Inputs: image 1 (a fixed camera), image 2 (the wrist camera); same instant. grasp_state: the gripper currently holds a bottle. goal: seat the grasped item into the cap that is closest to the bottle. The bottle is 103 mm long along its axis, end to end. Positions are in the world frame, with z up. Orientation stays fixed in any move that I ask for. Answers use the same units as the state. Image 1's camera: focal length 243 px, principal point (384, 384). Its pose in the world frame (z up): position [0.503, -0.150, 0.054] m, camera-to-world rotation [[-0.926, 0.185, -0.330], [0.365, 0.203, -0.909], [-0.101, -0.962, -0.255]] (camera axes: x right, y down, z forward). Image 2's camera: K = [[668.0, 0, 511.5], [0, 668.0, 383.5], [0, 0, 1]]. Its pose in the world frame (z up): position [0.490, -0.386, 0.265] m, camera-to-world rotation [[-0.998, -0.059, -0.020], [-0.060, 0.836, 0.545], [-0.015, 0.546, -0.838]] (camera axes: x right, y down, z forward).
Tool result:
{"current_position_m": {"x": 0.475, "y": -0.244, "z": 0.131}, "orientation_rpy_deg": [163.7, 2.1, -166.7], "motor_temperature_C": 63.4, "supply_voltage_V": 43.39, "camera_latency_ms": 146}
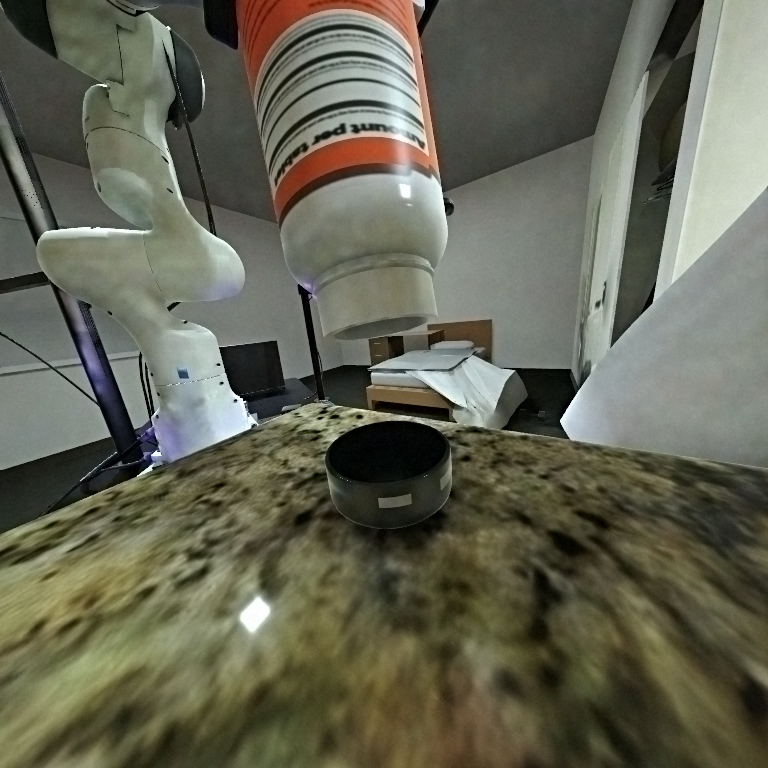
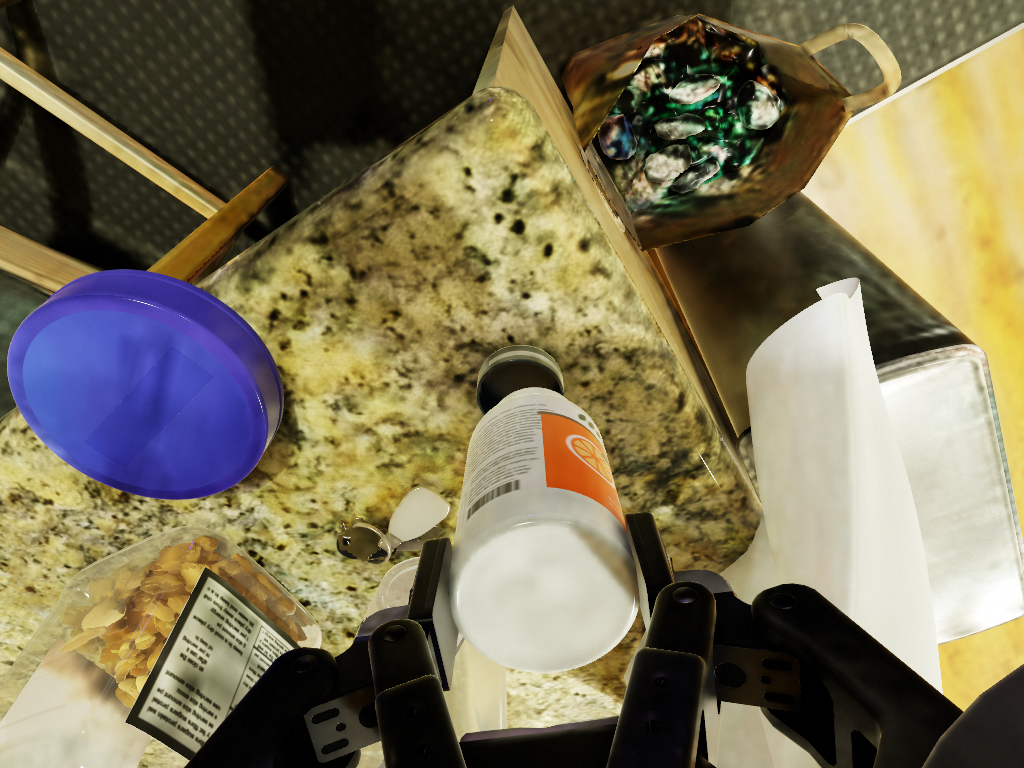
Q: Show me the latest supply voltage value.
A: 43.39 V
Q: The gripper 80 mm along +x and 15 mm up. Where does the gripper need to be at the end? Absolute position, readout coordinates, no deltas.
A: {"x": 0.555, "y": -0.244, "z": 0.146}
